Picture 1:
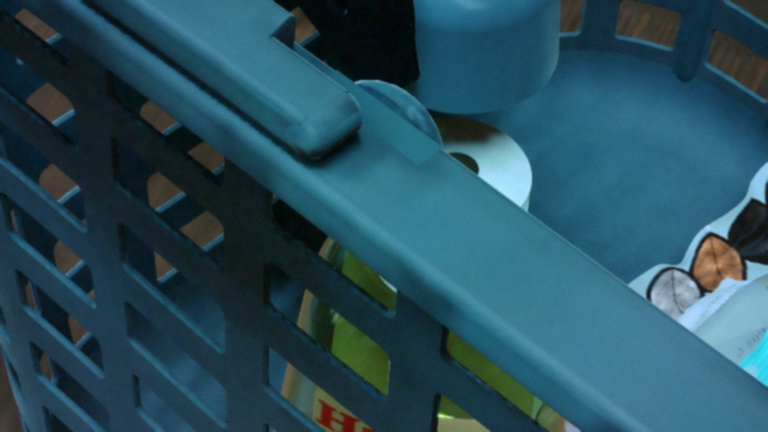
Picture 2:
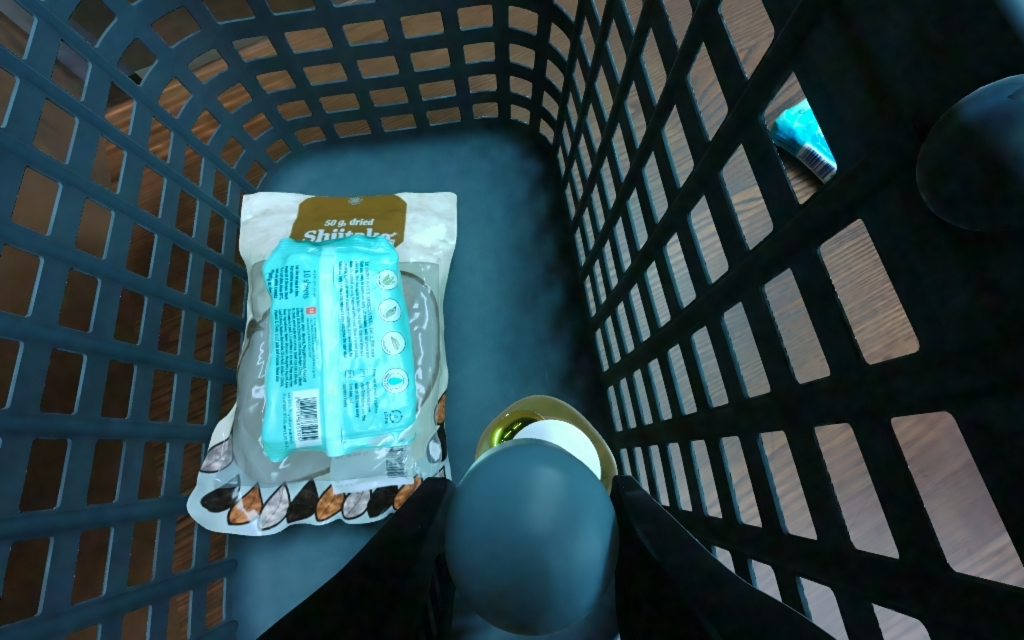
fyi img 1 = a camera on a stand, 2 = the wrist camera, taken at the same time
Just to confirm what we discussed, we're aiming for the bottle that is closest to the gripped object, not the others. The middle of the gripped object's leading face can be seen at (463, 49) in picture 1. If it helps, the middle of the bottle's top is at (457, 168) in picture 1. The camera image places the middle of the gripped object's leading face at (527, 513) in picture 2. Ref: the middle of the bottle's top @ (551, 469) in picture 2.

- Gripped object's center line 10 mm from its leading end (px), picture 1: (465, 7)
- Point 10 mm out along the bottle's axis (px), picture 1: (463, 130)
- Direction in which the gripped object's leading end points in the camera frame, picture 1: [0.00, 0.69, 0.72]

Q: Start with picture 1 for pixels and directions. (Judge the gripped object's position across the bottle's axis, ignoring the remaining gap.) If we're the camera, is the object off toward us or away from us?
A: away from us

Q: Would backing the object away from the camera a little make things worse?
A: Yes
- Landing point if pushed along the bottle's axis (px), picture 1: (453, 123)

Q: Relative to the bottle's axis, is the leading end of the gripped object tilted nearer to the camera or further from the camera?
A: Nearer
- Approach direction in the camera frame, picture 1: [-0.08, 0.66, 0.74]
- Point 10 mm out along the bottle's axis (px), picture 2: (553, 470)

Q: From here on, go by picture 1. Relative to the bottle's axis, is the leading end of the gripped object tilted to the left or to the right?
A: Right

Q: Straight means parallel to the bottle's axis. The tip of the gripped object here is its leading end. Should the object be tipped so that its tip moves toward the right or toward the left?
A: Its tip should move toward the left.
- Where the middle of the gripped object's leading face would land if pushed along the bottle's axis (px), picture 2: (528, 505)
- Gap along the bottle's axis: 19.1 mm

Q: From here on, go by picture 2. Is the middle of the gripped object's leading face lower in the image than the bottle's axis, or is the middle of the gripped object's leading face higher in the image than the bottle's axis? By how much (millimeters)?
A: 9.2 mm lower

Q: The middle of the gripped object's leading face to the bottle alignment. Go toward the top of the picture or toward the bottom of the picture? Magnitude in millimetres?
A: 9.2 mm up
